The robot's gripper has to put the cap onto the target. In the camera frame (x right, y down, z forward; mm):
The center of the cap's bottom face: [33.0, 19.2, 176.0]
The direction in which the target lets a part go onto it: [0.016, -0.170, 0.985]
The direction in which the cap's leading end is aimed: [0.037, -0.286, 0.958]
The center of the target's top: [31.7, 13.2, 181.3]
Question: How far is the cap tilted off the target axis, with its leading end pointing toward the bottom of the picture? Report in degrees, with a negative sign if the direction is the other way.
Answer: -7
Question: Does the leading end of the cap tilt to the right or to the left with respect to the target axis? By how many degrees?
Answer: 1° right
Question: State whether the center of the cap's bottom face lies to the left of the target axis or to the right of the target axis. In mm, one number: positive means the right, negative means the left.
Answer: 1
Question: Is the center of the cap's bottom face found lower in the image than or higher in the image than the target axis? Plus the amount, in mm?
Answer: 5 mm lower
